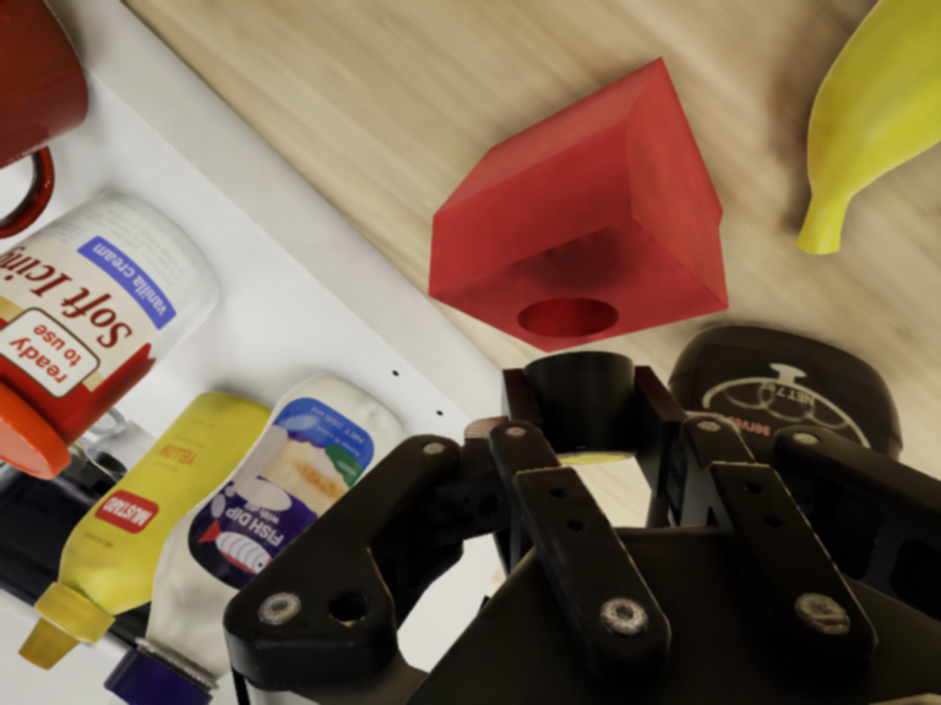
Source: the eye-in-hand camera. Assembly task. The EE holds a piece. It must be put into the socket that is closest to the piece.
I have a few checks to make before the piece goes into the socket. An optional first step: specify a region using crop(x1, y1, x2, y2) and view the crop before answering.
crop(400, 190, 770, 560)
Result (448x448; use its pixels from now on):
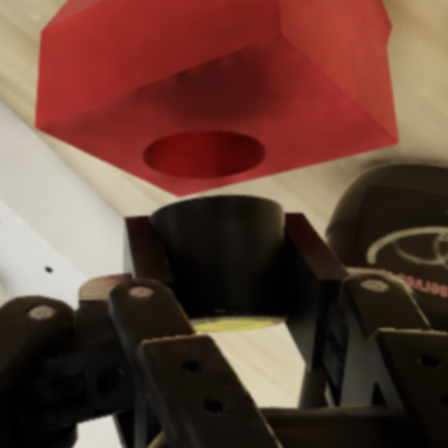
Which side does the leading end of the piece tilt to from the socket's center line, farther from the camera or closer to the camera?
Closer
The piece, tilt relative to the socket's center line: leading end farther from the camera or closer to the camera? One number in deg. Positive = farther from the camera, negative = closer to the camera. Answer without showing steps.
-2
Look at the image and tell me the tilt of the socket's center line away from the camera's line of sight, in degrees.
67°
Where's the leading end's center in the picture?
[215, 215]
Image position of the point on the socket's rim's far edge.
[204, 178]
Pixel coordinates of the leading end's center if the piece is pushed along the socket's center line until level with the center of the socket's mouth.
[212, 118]
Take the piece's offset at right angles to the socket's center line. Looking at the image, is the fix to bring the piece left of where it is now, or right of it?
The fix is to bring it left.
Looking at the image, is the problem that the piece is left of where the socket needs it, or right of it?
It's right of it.
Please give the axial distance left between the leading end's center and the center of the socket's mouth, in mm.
26 mm
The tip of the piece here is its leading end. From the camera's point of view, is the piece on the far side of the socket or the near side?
The near side
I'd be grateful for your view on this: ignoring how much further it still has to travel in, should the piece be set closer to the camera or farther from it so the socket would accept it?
farther
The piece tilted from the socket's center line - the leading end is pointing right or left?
Left
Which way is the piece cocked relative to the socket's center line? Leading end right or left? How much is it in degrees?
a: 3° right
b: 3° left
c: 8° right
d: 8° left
b
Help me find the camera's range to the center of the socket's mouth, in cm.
20.3 cm
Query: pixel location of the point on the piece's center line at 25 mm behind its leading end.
[224, 319]
